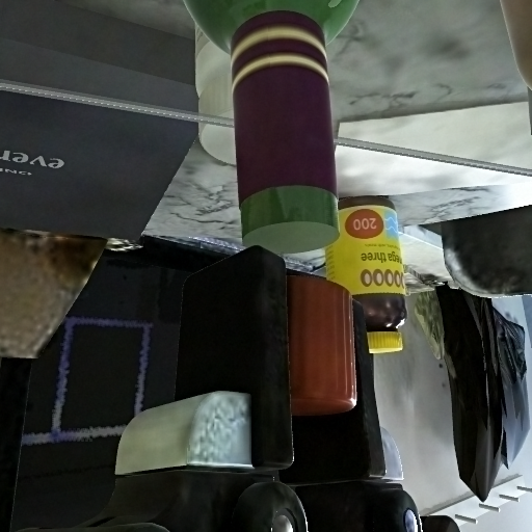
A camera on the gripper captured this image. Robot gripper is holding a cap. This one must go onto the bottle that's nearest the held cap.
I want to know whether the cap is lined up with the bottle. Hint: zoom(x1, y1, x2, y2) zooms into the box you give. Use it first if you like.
zoom(180, 170, 440, 430)
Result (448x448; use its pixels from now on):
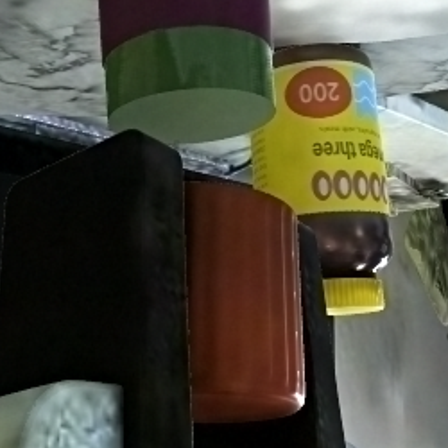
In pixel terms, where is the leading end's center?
[195, 220]
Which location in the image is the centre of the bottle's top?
[191, 119]
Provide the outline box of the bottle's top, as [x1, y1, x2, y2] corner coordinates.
[107, 88, 277, 145]
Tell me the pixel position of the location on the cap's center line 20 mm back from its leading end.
[193, 392]
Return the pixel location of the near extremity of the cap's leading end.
[194, 179]
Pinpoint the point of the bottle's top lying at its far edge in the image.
[193, 144]
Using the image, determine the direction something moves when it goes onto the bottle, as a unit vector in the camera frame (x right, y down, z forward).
[-0.05, -0.96, 0.27]
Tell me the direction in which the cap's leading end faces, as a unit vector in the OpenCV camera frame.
[0.04, -0.90, 0.43]
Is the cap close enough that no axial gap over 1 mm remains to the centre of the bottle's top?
No
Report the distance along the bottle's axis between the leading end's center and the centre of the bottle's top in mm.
12.3 mm
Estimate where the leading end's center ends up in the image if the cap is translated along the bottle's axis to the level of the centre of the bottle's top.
[189, 123]
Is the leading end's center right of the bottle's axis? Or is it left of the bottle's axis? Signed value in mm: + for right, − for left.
-0.3
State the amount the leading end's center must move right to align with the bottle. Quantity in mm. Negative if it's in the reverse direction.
0.3
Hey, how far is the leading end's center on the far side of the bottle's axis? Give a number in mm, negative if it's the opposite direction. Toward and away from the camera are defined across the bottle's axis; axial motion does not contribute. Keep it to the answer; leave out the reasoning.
1.5
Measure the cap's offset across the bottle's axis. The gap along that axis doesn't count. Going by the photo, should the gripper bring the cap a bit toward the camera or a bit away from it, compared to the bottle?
A bit toward the camera, 1.5 mm.
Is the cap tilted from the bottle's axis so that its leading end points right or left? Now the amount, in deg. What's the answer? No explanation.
Right, 4°
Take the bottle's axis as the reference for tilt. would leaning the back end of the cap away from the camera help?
yes
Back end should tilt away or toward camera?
away
